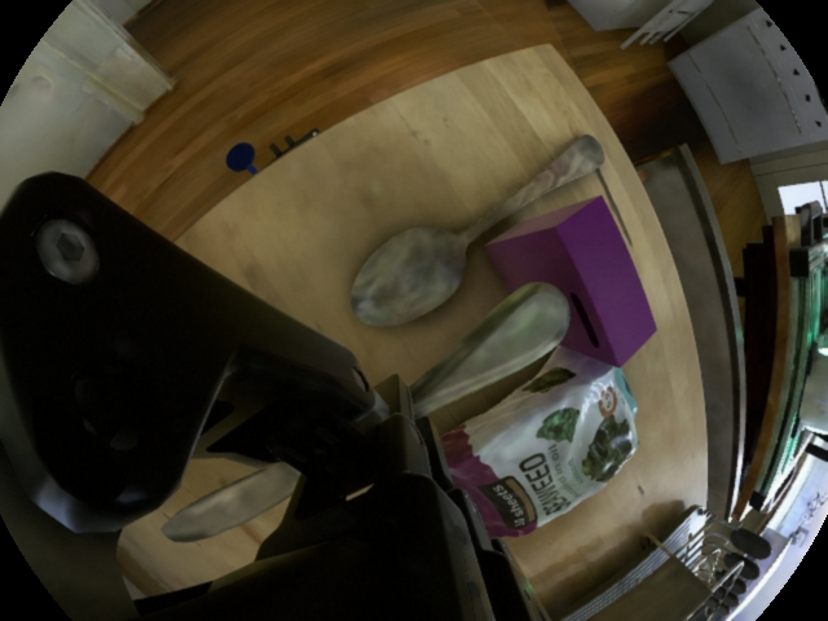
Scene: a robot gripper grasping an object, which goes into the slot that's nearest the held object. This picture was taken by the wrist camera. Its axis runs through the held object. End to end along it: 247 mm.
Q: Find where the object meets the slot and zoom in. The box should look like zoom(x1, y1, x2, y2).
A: zoom(370, 140, 690, 460)
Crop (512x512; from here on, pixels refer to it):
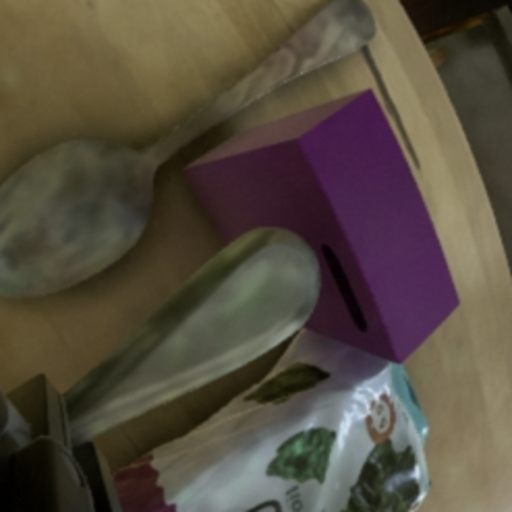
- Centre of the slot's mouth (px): (345, 289)
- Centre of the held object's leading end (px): (312, 252)
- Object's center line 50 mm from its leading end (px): (132, 382)
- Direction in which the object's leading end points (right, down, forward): [0.82, -0.57, -0.03]
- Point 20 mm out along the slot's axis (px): (287, 337)
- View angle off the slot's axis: 64°
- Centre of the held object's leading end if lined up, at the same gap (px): (327, 304)
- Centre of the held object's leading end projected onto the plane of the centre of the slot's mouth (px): (331, 237)
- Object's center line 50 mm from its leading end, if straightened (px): (133, 383)
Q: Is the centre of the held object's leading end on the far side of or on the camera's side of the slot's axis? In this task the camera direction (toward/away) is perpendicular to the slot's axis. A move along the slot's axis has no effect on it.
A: Camera's side
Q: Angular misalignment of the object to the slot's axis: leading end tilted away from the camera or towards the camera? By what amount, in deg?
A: Towards, 4°
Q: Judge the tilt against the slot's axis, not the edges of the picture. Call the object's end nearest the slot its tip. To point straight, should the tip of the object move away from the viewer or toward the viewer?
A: away
